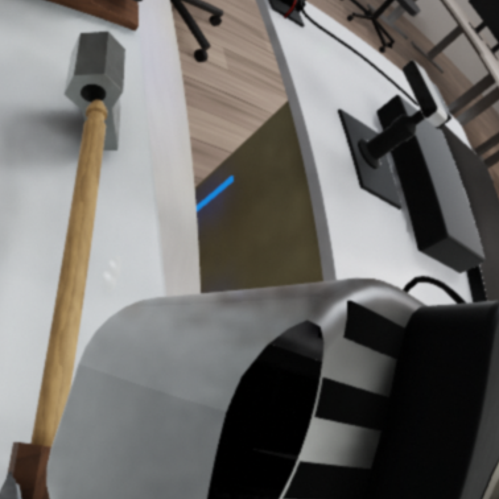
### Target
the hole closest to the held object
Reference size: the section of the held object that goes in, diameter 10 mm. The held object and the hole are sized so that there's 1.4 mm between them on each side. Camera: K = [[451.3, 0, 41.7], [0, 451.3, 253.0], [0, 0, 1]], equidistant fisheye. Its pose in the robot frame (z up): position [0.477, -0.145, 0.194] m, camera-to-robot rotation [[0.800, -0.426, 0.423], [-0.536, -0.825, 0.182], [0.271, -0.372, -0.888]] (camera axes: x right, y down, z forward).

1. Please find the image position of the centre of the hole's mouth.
(93, 93)

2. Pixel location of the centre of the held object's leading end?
(97, 103)

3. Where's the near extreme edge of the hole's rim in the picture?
(94, 84)

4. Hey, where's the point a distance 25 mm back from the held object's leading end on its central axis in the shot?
(92, 142)

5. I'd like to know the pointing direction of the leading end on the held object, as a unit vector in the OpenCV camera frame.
[0.17, -0.88, 0.44]

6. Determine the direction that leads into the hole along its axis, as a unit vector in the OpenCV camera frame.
[0.15, -0.90, 0.42]

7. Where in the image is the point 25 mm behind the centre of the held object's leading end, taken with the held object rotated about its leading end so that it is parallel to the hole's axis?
(93, 143)

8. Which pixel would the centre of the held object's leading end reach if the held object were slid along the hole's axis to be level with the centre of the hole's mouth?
(99, 90)

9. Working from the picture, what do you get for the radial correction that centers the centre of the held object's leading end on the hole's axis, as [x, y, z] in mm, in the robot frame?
[-1.4, 1.3, -3.1]

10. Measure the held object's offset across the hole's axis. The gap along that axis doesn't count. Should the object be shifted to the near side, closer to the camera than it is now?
No

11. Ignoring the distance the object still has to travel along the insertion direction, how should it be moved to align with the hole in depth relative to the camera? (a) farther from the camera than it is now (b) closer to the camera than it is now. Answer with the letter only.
a

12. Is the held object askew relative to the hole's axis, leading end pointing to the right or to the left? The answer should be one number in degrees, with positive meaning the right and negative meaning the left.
1

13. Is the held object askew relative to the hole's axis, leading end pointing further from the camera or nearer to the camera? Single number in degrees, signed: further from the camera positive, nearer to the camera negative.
1
